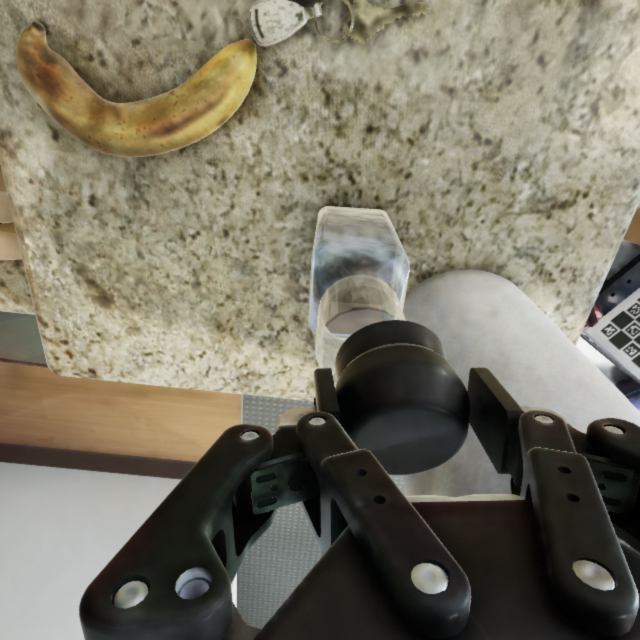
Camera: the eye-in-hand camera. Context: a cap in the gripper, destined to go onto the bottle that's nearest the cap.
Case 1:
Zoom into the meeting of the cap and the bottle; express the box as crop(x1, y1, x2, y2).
crop(250, 220, 520, 490)
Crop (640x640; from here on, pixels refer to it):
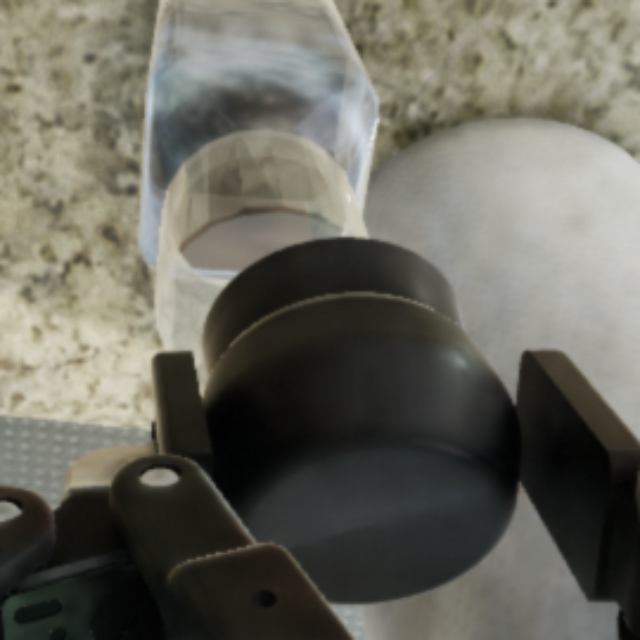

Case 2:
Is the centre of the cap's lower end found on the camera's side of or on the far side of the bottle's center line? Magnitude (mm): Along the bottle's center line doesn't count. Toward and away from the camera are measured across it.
3.1 mm to the far side

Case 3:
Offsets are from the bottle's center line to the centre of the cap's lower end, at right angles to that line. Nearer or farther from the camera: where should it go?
nearer

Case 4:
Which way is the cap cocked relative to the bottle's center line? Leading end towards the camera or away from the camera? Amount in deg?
11° towards

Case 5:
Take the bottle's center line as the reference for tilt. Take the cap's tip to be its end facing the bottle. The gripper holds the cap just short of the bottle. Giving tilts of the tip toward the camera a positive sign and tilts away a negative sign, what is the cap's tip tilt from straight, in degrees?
+11°

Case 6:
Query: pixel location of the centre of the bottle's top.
(269, 313)

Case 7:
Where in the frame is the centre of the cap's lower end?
(330, 337)

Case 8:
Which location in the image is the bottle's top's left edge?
(158, 330)

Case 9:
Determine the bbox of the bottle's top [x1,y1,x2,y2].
[158, 212, 382, 404]

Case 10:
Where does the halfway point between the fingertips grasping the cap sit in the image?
(349, 394)

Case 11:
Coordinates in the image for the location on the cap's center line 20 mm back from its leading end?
(347, 419)

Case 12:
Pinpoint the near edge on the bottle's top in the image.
(251, 213)

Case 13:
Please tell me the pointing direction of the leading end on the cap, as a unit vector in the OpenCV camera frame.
[-0.02, -0.62, 0.79]

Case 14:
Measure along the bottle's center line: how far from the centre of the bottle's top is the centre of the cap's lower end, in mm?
6.3 mm

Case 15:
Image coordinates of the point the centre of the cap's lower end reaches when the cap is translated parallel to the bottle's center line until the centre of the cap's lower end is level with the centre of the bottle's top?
(326, 319)

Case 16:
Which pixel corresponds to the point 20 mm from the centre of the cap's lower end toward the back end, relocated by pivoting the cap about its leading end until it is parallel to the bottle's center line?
(344, 402)
